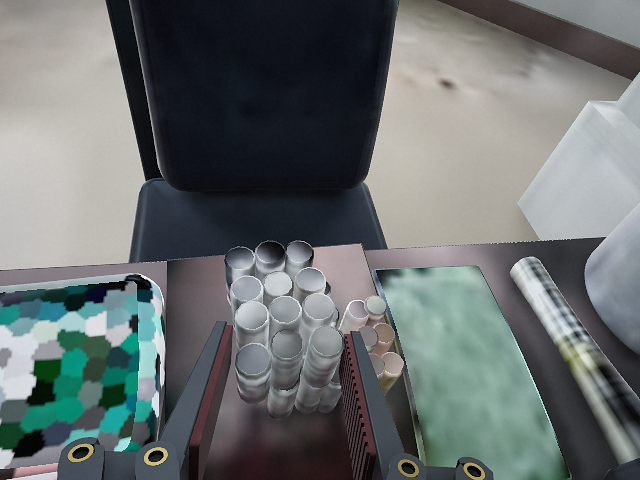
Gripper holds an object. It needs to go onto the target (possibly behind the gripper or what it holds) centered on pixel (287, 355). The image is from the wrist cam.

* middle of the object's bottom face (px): (278, 334)
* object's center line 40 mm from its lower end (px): (281, 298)
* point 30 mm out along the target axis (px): (291, 335)
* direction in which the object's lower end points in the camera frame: [-0.12, 0.62, 0.77]
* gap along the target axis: 48.2 mm
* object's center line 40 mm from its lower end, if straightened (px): (283, 297)
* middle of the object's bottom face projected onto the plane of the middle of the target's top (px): (273, 368)
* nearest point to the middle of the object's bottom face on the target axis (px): (294, 320)
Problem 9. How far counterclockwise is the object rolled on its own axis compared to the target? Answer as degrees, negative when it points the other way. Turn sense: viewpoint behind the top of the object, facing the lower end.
1
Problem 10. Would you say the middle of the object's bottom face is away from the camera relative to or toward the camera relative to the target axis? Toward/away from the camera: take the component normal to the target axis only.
toward
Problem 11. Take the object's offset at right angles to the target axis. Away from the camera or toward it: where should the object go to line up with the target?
Away from it
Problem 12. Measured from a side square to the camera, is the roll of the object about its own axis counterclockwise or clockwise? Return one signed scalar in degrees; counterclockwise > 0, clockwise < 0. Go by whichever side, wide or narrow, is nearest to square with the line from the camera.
14
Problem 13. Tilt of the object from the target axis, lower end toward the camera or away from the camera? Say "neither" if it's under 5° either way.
neither
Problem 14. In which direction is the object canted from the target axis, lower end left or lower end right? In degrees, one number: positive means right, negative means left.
1
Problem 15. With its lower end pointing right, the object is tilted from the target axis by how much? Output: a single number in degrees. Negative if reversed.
1
